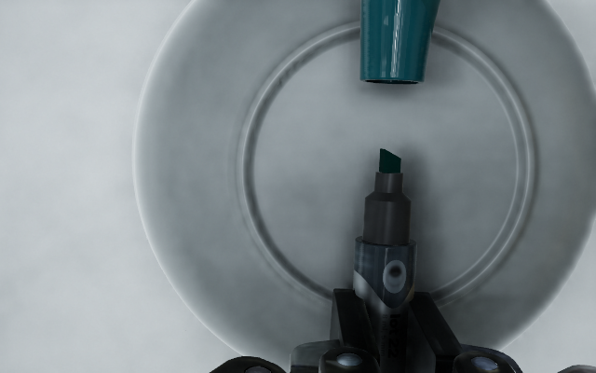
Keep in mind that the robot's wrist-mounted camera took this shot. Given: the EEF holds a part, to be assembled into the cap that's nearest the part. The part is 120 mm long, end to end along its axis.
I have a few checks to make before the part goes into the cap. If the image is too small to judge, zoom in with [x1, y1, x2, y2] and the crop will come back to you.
[270, 40, 510, 280]
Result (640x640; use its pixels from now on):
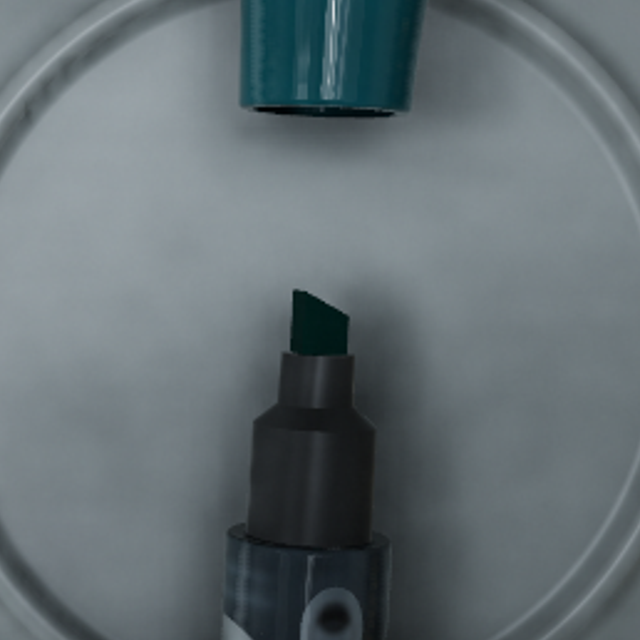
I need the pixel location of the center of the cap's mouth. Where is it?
(324, 111)
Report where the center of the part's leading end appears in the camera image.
(313, 290)
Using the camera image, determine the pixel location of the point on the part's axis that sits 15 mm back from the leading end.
(305, 442)
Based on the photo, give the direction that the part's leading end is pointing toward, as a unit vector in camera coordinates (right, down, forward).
[0.04, -0.99, -0.10]
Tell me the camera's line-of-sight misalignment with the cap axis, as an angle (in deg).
86
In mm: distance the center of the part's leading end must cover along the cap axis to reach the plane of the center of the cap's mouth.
17.1 mm
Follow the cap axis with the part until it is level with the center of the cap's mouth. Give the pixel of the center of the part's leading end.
(324, 113)
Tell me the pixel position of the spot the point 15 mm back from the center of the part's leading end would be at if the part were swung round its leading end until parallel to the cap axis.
(304, 442)
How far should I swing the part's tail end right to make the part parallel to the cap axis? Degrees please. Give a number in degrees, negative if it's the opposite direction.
-1
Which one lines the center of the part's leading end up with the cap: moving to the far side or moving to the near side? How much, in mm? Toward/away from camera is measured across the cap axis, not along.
Hard to tell from this view: somewhere between 10.0 mm to the near side and 5.0 mm to the far side. I'd look again from closer, or from another side.
